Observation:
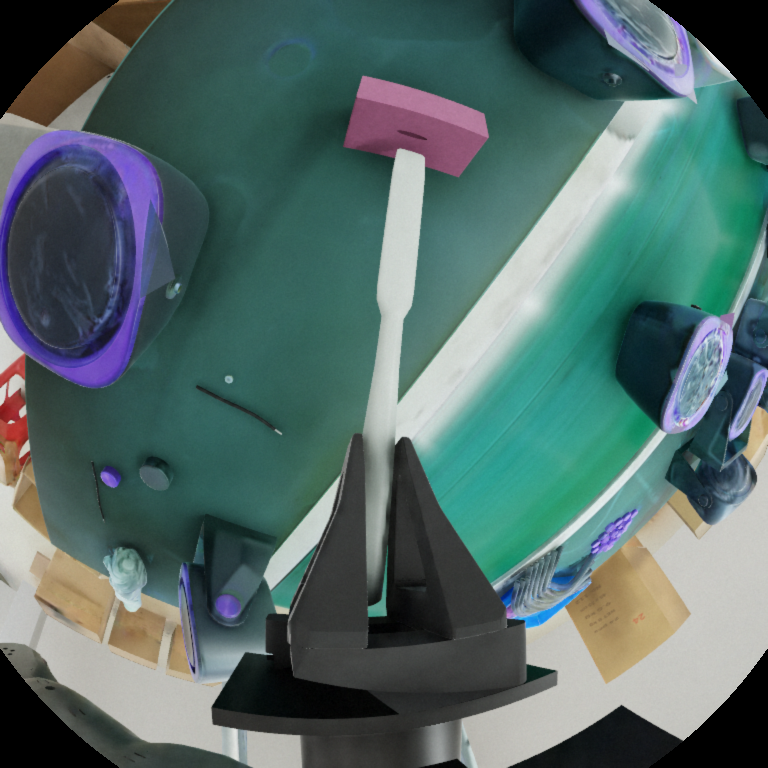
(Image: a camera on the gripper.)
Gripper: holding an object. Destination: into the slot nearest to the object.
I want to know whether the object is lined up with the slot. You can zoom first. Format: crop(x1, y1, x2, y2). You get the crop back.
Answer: crop(340, 110, 480, 250)
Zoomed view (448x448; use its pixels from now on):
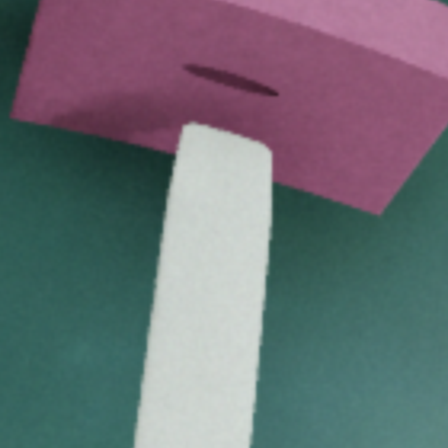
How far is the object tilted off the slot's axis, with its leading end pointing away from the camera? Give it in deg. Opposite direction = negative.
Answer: -2
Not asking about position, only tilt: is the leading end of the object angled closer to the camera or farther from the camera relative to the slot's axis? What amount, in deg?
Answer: closer, 2°
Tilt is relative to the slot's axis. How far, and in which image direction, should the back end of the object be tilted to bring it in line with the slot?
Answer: 2° to the right
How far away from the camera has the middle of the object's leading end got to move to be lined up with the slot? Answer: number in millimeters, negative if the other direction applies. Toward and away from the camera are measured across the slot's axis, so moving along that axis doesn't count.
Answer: -3
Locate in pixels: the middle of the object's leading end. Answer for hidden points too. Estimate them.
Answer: x=228, y=134
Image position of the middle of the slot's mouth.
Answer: x=230, y=80
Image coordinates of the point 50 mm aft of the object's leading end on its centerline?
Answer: x=205, y=345
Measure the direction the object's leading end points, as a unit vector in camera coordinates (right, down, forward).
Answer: [0.11, -0.99, 0.11]
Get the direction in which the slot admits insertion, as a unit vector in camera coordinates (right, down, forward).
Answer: [0.08, -0.99, 0.14]
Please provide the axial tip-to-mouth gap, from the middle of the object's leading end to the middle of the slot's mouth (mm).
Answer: 13 mm
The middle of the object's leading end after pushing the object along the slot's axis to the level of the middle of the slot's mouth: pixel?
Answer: x=230, y=92
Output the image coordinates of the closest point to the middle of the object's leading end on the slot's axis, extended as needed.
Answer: x=227, y=121
